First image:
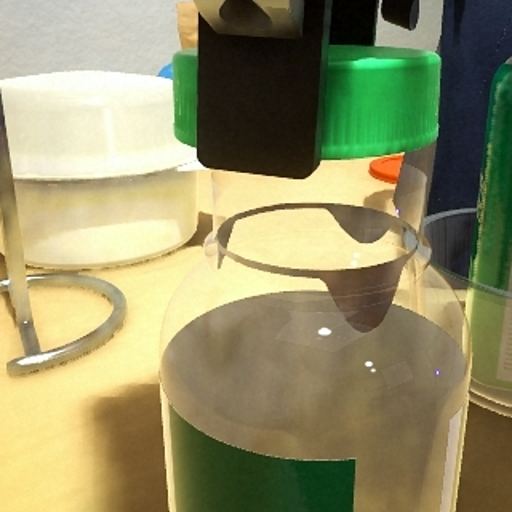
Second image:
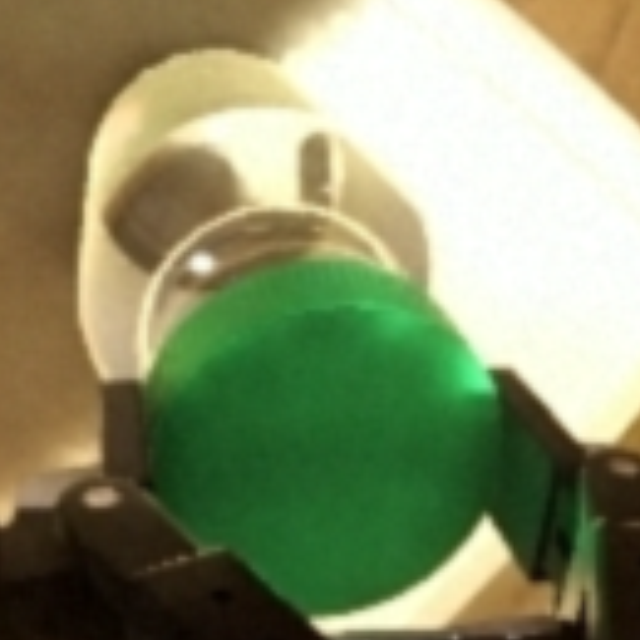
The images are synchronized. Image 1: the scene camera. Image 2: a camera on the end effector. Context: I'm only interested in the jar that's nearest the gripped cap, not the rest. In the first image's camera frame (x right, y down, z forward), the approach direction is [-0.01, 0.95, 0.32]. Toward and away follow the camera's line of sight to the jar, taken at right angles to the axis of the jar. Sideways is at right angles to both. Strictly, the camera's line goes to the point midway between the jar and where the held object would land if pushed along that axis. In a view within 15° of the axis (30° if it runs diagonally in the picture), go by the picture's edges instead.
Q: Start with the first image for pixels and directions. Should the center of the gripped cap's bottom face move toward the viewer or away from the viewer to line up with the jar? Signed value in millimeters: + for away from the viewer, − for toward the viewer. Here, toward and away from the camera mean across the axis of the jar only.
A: 0.8
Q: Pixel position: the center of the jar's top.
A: (317, 239)
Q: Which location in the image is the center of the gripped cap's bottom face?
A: (305, 130)
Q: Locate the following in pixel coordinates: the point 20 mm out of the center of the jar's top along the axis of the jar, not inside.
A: (318, 159)
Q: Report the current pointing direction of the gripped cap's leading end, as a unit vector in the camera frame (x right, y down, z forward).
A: [-0.01, 0.94, 0.34]
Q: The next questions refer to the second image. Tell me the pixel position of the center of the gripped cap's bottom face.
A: (311, 424)
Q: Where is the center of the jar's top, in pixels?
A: (280, 344)
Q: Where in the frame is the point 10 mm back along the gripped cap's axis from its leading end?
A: (323, 454)
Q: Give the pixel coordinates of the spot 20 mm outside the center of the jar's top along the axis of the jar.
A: (297, 391)
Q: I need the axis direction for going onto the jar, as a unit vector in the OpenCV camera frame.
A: [-0.01, -0.39, 0.92]
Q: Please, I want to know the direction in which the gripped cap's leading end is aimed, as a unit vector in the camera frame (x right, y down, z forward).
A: [-0.03, -0.39, 0.92]
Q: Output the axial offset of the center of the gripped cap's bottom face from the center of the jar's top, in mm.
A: 27.0
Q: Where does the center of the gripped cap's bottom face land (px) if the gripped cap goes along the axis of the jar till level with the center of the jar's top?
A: (287, 357)
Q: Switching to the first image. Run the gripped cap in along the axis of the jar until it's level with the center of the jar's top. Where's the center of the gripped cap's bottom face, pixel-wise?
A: (304, 240)
